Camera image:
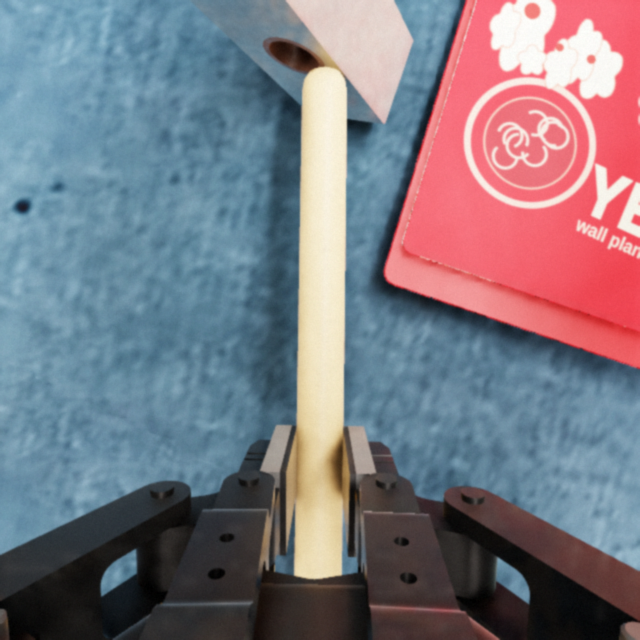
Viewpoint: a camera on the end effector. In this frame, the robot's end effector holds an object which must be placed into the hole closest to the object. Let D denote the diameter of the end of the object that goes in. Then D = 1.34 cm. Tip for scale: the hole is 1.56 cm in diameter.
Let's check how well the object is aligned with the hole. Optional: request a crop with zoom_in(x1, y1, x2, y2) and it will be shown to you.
zoom_in(130, 0, 400, 270)
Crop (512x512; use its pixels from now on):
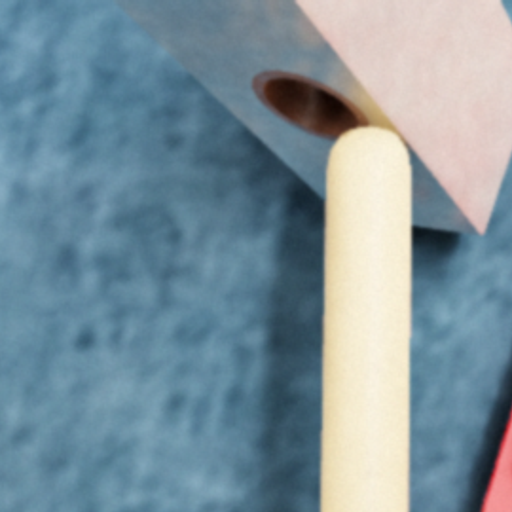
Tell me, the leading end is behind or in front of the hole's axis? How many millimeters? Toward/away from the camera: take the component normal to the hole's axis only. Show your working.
Leading end at (369, 132), hole at (311, 108)
Gap along the axis ≈ 0.8 mm
Pushed straight in, it lands at (371, 126)
Its miss has a component of 6.6 px toward the viewer
Scale that way ≈ 2.68 px/mm
Offset = 6.6 / 2.68 = 2.5 mm
Final answer: In front, 2.5 mm
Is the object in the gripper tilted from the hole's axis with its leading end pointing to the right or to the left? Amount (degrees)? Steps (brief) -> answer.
Leading end at (369, 132)
30 mm back along its center line: (367, 332)
If it were straight, that would be at (308, 321)
The difference has a component of 59.1 px to the right
At about 6.39 px/mm, that's 59.1 / 6.39 = 9.2 mm
Its tail end leans asin(9.2 / 30) = 18° that way, so its leading end points to the left
Final answer: Left, 18 degrees
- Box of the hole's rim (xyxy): [263, 78, 359, 136]
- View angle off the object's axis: 68 degrees
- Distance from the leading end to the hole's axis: 9.8 mm
